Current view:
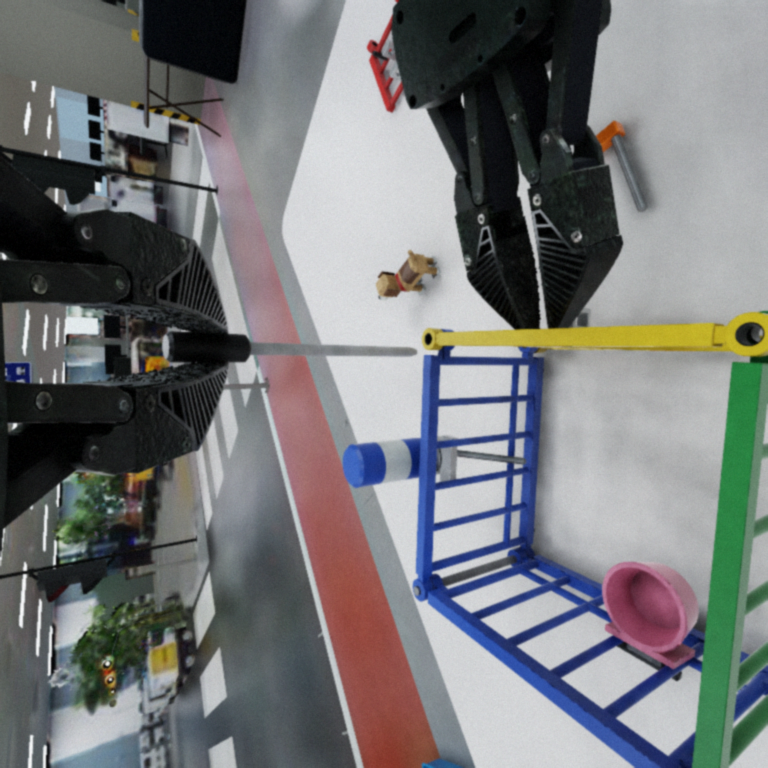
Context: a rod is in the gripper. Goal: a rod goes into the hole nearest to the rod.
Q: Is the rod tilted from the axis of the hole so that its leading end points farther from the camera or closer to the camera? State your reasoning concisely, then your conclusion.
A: Leading end at (415, 352)
50 mm back along its center line: (350, 350)
If it were straight, that would be at (343, 350)
The difference has a component of 6.2 px closer to the camera
At about 0.82 px/mm, that's 6.2 / 0.82 = 7.6 mm
Its rear end leans asin(7.6 / 50) = 9° that way, so its leading end points farther from the camera
So: farther
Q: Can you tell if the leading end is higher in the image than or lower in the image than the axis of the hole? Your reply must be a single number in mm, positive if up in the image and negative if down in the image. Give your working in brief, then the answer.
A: Leading end at (415, 352), hole at (428, 339)
Gap along the axis ≈ 8.5 mm
Pushed straight in, it lands at (426, 352)
Its miss has a component of 13.4 px down in the image
Scale that way ≈ 1.58 px/mm
Offset = 13.4 / 1.58 = 8.5 mm
So: -8.5
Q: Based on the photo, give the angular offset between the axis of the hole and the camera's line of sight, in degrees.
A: 52°
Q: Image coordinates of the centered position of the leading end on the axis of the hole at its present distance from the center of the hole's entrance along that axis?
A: (417, 338)
